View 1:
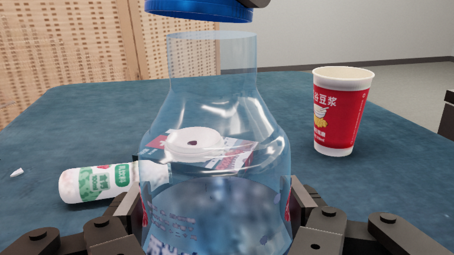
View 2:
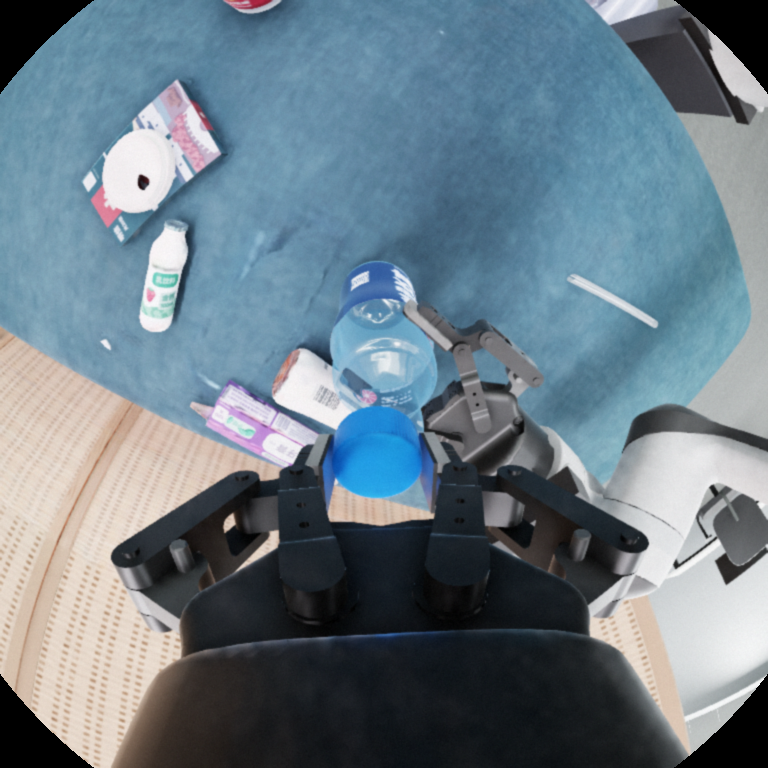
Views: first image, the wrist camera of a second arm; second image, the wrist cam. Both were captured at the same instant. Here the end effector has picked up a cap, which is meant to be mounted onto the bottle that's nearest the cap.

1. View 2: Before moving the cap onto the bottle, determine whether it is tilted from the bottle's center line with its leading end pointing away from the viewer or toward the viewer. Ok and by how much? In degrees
9.4° away

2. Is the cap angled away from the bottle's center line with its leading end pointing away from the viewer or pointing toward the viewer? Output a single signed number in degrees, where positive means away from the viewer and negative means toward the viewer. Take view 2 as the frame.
9.4

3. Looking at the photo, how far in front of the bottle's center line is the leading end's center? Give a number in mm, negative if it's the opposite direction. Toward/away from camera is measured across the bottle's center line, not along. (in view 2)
0.6

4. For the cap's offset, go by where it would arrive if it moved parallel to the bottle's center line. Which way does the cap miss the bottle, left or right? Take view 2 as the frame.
left

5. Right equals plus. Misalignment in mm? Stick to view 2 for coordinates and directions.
-7.2 mm

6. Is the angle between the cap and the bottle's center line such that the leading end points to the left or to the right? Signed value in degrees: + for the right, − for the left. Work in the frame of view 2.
0.7

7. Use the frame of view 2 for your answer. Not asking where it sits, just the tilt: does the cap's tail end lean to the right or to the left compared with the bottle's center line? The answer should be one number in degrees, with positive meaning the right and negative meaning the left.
-0.7
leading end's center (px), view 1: (199, 17)
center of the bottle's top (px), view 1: (211, 33)
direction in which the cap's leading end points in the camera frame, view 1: [-0.09, 0.96, 0.26]
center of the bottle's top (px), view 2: (390, 432)
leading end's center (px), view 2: (376, 441)
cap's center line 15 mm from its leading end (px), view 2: (377, 461)
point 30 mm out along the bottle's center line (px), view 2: (395, 481)
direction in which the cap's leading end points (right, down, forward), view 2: [-0.04, -0.47, 0.88]
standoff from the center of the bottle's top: 5.6 mm
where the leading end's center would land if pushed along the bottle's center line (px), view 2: (376, 432)
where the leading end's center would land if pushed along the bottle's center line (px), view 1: (199, 32)
